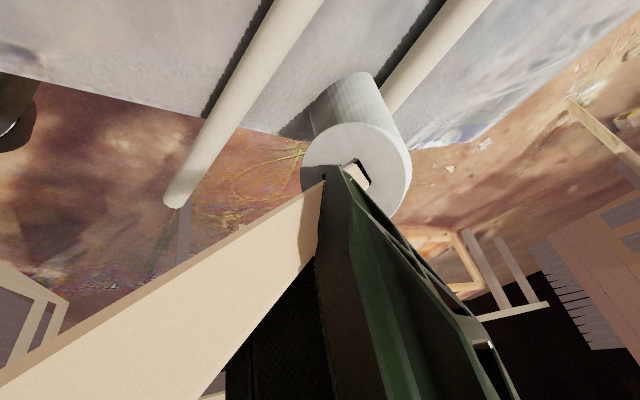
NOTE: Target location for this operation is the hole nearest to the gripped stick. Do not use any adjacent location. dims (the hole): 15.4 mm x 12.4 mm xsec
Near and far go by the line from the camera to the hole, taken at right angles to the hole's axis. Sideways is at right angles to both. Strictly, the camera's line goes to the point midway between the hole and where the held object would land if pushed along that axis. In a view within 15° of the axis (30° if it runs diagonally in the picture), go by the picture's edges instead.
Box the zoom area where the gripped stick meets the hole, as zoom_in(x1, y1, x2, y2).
zoom_in(270, 120, 410, 260)
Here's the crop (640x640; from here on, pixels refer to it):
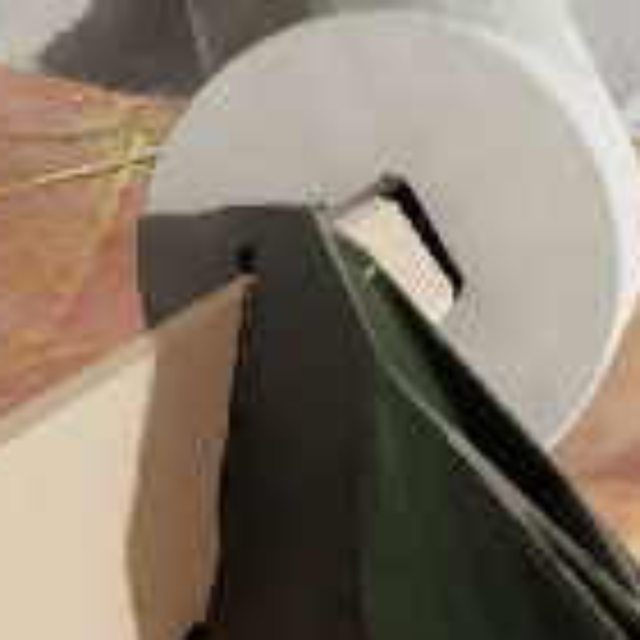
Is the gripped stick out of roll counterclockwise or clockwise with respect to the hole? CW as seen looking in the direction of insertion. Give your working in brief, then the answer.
Across its leading end, its midline runs from (321, 236) to (393, 341)
Matched to the hole, that would run from (325, 234) to (390, 343)
So it's rolled about 4° counterclockwise
So: Counterclockwise
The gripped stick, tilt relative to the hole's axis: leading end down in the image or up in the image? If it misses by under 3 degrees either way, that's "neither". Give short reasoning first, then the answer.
Leading end at (357, 289)
50 mm back along its center line: (109, 496)
If it were straight, that would be at (68, 441)
The difference has a component of 67.9 px down in the image
At about 20.44 px/mm, that's 67.9 / 20.44 = 3.3 mm
Its tail end leans asin(3.3 / 50) = 4° that way, so its leading end points up in the image
So: Up
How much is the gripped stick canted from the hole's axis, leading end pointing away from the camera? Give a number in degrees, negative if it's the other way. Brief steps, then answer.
If it were straight, the gripped stick would be seen about 19° from end-on
It's seen about 18° from end-on
Its tail end leans 19 - 18 = 1° closer to the camera, so its leading end points farther from the camera
So: 1
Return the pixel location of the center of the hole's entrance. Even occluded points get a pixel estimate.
(360, 272)
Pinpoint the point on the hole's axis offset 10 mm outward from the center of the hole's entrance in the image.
(325, 289)
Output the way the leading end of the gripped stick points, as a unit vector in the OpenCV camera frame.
[0.34, -0.26, 0.90]
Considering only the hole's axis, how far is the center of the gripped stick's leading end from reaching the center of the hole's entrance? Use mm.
2.5 mm
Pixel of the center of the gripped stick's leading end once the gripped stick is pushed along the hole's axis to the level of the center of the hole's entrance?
(365, 285)
